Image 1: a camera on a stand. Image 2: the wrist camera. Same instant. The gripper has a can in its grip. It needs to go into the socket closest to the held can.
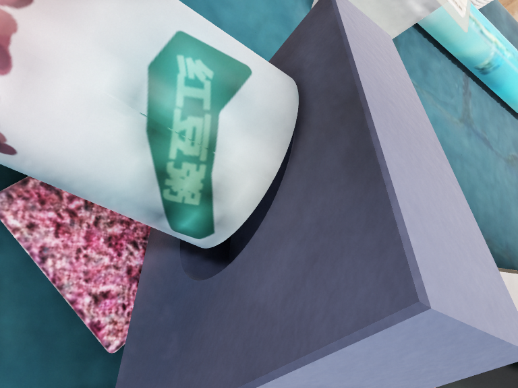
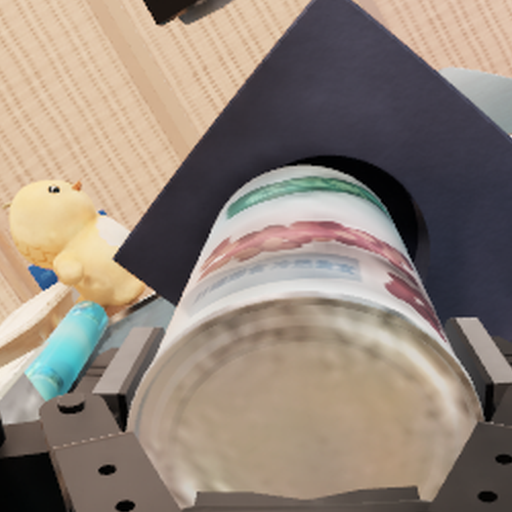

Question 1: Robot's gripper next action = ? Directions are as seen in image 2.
Shift the can 0.82 cm to the right. Then guide it straight in.
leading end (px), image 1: (237, 159)
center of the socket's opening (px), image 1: (229, 181)
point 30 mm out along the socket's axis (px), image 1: (148, 142)
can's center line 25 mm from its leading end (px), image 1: (172, 124)
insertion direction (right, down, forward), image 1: [0.81, 0.40, 0.44]
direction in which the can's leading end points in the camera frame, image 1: [0.81, 0.41, 0.42]
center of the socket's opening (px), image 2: (328, 257)
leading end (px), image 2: (304, 260)
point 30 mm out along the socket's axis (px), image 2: (333, 288)
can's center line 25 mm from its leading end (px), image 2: (305, 286)
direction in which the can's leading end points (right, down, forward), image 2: [-0.02, -0.28, 0.96]
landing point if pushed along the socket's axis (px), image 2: (304, 259)
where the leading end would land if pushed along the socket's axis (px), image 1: (239, 160)
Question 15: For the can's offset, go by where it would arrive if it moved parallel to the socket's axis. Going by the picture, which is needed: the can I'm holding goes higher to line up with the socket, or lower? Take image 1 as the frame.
lower
